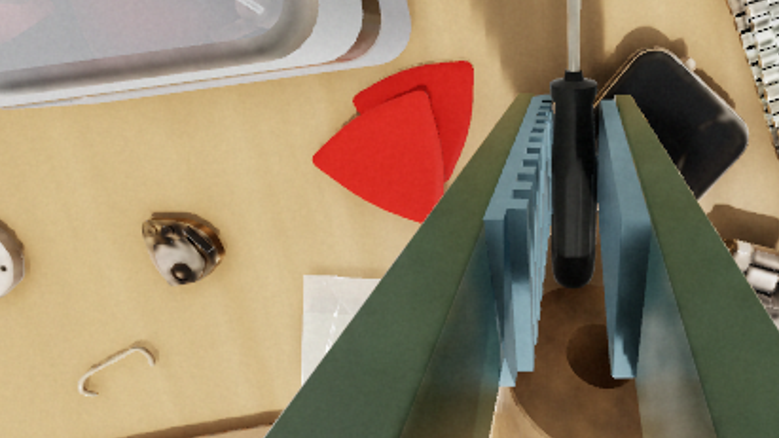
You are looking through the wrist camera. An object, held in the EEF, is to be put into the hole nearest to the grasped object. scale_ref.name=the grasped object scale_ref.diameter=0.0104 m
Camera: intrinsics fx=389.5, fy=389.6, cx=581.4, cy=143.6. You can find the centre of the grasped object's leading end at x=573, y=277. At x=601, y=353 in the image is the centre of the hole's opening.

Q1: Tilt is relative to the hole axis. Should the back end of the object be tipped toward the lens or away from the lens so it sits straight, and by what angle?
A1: Away from the lens, 2°
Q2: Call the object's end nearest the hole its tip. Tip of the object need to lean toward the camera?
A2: Yes
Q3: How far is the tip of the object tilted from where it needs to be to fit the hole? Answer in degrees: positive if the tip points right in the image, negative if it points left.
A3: +10°
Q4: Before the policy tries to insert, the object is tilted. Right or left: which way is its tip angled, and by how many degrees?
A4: Right, 10 degrees
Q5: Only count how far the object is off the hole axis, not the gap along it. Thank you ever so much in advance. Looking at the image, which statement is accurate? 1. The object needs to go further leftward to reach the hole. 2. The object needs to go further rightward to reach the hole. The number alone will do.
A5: 2
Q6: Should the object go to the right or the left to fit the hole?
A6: It should go to the right.
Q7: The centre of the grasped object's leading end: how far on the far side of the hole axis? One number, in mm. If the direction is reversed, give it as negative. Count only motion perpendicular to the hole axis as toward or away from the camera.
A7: +15.4
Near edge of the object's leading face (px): x=568, y=292
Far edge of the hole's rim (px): x=606, y=325
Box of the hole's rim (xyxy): [565, 323, 636, 388]
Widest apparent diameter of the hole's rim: 75 px
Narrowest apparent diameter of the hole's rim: 61 px
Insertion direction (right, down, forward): [-0.18, 0.91, 0.38]
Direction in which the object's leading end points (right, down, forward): [-0.01, 0.92, 0.39]
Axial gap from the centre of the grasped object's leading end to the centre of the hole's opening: 3.2 mm
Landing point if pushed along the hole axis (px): x=570, y=288
